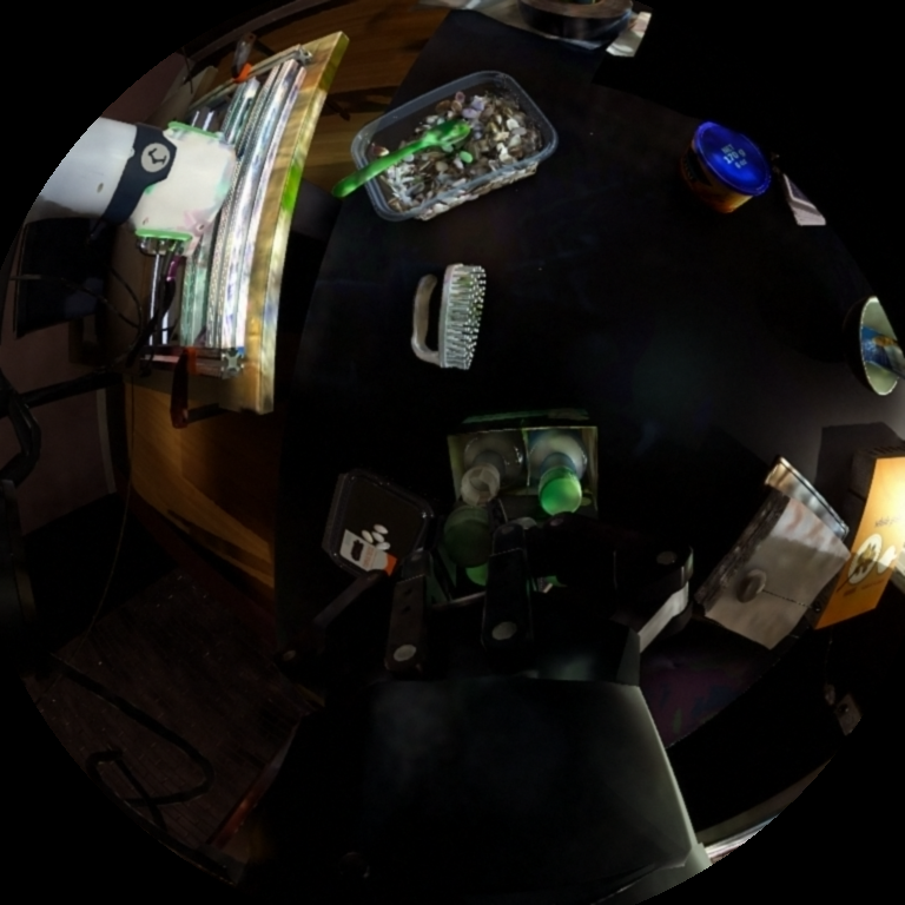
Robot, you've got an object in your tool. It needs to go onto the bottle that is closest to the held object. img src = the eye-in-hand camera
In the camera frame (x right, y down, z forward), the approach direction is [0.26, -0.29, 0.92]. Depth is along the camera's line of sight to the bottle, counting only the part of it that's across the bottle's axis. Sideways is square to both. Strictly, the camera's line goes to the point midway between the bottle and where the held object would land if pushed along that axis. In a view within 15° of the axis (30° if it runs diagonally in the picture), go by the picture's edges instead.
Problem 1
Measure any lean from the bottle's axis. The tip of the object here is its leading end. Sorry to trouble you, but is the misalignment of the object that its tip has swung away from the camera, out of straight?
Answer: Yes
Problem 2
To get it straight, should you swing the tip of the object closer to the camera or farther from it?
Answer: closer
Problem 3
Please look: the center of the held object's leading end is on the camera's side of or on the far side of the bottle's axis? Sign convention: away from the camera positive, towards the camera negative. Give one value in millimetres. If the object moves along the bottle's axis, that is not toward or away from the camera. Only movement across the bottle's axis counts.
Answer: 2.2
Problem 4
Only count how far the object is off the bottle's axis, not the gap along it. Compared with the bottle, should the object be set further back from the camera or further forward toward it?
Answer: Further forward
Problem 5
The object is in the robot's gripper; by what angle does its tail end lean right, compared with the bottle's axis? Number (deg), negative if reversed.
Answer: 9
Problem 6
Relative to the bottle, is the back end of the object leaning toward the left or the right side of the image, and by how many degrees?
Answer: Toward the right side, 9 degrees
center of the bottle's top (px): [476, 492]
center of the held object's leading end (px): [470, 527]
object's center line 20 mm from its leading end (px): [470, 545]
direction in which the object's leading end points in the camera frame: [0.04, -0.20, 0.98]
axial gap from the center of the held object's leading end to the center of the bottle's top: 35.9 mm
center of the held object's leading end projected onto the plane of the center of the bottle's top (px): [482, 498]
